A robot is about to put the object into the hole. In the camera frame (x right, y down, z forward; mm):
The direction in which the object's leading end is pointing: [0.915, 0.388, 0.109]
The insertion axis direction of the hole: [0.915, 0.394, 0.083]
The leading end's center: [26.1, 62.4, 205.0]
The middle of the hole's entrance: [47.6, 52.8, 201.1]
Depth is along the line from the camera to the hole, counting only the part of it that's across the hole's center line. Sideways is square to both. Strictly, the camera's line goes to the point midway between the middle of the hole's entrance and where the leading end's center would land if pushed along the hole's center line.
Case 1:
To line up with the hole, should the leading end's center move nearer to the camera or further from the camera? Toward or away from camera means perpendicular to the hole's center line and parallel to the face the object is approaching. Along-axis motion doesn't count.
Nearer
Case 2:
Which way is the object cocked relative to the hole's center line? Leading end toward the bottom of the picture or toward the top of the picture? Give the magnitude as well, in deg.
1 degree up
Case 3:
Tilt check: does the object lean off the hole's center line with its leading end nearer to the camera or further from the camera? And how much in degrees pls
1 degree further
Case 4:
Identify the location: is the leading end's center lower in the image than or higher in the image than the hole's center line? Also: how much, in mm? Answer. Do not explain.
16 mm lower
